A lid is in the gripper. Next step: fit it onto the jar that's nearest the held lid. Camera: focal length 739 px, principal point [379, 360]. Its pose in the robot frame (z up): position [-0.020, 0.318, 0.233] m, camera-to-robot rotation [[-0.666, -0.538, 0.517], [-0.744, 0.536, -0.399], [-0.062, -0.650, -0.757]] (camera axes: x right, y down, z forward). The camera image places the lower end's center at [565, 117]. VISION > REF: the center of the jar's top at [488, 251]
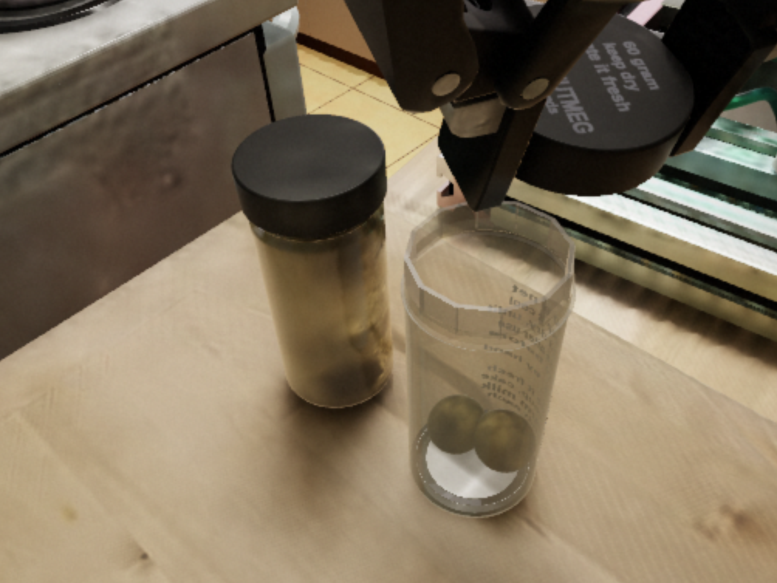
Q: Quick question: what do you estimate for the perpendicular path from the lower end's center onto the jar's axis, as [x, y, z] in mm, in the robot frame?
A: [3.1, 20.9, 0.0]
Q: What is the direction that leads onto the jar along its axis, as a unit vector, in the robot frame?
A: [0.00, 0.00, -1.00]
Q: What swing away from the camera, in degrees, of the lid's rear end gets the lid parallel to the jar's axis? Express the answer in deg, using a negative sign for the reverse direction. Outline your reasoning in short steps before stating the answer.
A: If it were straight, the lid would be seen about 59° from end-on
It's seen about 51° from end-on
Its rear end leans 59 - 51 = 8° towards the camera, so its lower end points away from the camera
So: 8
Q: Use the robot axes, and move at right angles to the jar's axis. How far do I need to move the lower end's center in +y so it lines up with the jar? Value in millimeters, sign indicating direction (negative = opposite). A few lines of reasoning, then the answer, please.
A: Move right ≈ -15.1 mm, along [-0.80, -0.61, 0.00]
Move away from the camera ≈ -14.7 mm, along [0.61, -0.80, 0.00]
y: -15.1 × -0.61 + -14.7 × -0.8 = 21.0 mm
So: 21.0
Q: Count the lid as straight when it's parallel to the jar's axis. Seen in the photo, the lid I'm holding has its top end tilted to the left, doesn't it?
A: No
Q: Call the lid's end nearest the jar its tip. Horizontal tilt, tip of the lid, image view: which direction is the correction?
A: Right
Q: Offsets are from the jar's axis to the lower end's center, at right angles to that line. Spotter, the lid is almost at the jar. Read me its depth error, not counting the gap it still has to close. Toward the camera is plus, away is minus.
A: -14.7 mm
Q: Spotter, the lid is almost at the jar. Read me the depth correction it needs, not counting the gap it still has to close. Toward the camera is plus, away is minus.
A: +14.7 mm
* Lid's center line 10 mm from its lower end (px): [578, 83]
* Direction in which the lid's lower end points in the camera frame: [-0.08, 0.50, 0.86]
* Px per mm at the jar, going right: 3.9
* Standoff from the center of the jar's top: 30.6 mm
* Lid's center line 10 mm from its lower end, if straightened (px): [570, 78]
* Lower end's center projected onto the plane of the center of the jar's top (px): [550, 219]
